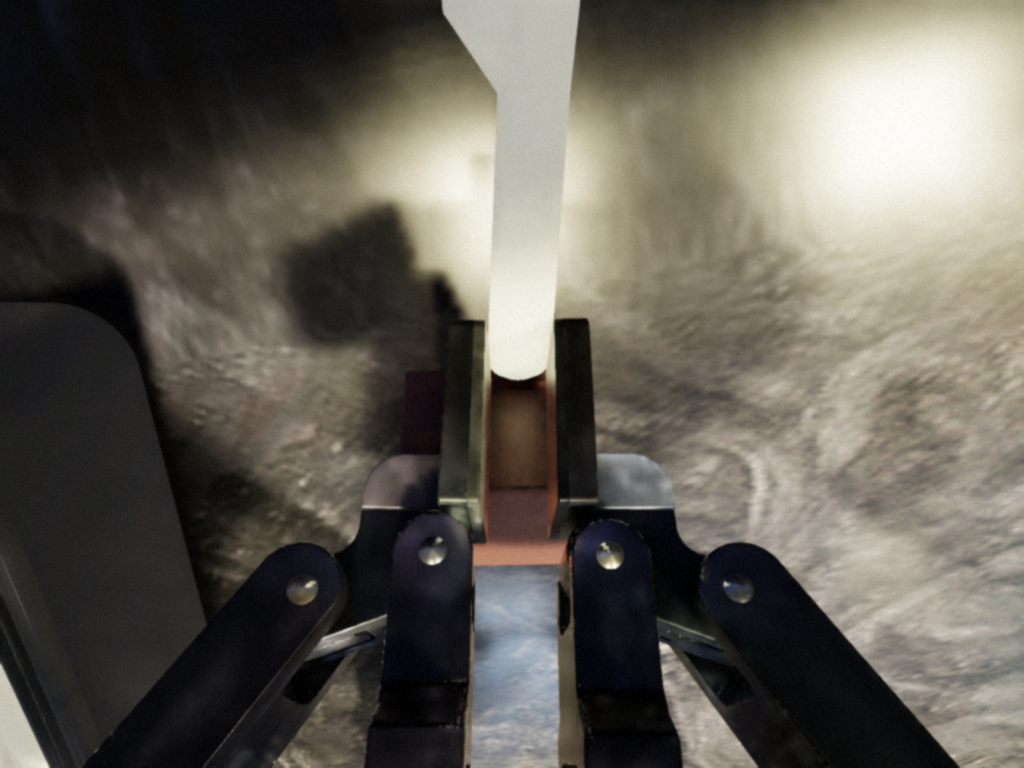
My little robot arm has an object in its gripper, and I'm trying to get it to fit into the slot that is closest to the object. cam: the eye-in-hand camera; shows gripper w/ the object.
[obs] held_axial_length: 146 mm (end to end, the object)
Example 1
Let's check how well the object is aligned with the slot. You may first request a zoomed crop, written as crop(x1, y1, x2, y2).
crop(430, 210, 630, 410)
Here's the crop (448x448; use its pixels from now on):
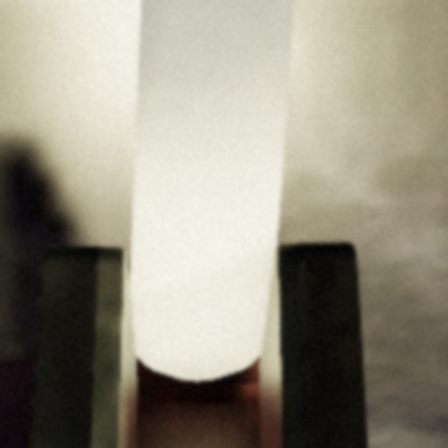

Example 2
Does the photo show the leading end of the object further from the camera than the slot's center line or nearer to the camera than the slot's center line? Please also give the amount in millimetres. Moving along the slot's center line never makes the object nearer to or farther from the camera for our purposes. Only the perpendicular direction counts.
0.7 mm nearer

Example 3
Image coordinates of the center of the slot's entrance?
[220, 394]

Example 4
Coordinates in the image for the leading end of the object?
[199, 374]

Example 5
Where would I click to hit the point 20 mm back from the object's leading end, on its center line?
[200, 250]

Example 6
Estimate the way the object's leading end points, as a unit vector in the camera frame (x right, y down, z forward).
[0.00, 0.50, 0.86]

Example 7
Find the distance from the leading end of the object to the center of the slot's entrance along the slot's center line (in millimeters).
4.9

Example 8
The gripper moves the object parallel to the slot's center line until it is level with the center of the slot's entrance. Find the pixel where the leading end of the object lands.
[199, 400]
